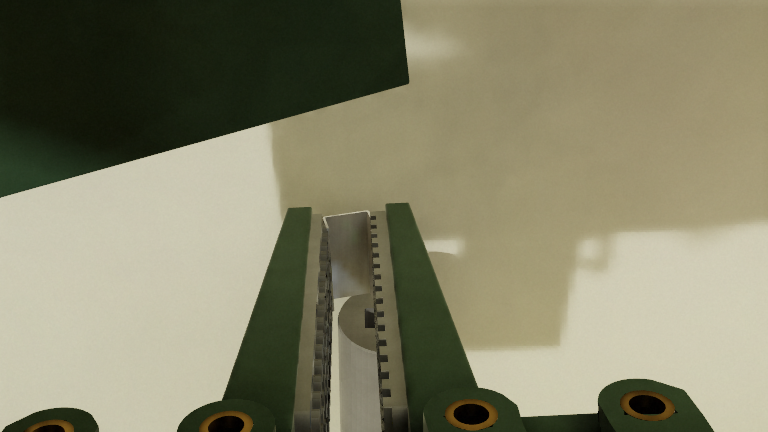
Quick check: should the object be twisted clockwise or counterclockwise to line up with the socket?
clockwise
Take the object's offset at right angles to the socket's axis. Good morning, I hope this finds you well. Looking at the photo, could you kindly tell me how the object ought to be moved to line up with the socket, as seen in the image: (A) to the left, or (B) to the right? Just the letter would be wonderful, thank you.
B
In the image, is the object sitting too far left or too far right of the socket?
Left
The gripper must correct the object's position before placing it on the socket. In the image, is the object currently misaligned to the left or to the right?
To the left
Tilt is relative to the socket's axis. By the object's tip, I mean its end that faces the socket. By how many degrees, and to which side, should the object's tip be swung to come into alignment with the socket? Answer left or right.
2.1 degrees, left
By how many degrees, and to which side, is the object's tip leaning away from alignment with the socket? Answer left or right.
2.1 degrees, right
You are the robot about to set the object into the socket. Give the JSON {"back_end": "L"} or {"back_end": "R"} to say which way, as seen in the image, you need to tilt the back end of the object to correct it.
{"back_end": "R"}
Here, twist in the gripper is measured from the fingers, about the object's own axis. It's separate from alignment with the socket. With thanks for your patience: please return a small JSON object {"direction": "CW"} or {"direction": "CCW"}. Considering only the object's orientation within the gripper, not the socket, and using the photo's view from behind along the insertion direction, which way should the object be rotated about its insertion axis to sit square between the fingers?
{"direction": "CW"}
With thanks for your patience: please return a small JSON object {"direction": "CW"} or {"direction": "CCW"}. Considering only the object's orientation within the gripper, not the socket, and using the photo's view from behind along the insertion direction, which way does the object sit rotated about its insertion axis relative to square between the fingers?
{"direction": "CCW"}
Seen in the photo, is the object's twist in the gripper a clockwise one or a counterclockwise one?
It's a counterclockwise twist.
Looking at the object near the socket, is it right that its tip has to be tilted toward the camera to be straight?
No
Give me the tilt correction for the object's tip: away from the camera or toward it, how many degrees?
Away from the camera, 4.1°
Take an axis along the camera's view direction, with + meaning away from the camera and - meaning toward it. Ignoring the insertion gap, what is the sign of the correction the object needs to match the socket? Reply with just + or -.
+
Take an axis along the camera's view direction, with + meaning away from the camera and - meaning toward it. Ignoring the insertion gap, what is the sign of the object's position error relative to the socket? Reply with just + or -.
-
